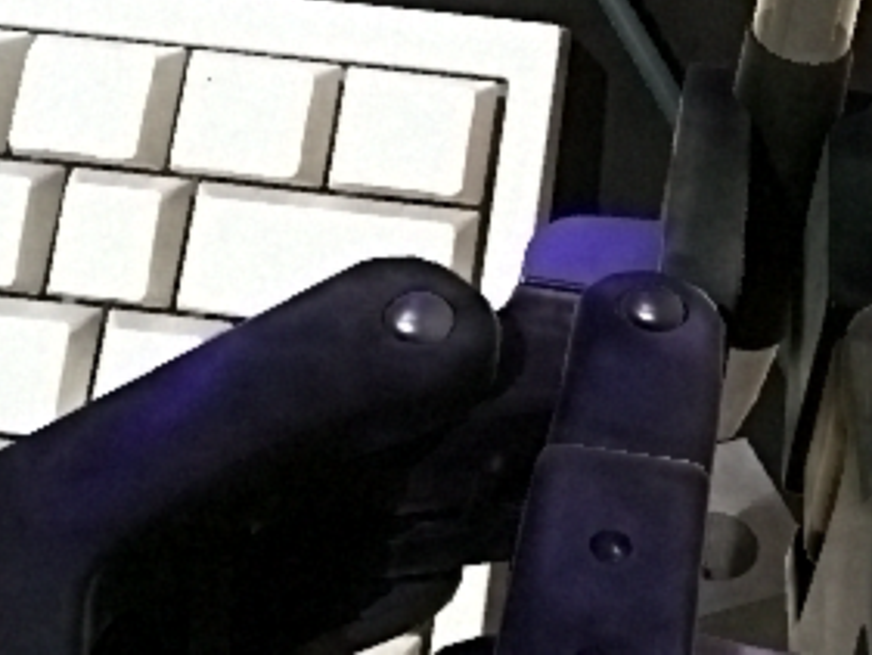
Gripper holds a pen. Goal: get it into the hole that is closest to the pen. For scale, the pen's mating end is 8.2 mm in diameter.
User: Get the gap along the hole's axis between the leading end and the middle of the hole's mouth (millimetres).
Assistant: 25.5
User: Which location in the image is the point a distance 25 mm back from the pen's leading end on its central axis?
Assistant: (754, 260)
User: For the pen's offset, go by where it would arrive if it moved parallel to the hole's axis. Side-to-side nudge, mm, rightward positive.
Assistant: 1.0 mm
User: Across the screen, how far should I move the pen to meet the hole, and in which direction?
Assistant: 1.0 mm to the right
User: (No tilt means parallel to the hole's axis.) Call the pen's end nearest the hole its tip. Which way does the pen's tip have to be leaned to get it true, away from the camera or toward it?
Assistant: Toward
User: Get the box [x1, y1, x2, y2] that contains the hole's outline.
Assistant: [669, 511, 759, 580]
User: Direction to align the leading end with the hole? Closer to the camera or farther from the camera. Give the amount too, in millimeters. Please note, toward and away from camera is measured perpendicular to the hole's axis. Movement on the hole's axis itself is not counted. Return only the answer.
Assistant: 8.4 mm farther
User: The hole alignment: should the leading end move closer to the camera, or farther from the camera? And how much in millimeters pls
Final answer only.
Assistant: 8.4 mm farther
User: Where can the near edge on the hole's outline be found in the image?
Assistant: (710, 580)
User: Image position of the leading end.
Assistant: (720, 427)
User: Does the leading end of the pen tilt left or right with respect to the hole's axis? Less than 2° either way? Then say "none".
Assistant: Left
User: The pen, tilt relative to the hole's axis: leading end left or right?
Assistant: Left
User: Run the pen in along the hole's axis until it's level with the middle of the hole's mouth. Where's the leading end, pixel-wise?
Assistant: (699, 598)
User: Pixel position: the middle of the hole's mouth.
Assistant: (714, 545)
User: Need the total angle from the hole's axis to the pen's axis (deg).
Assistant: 7
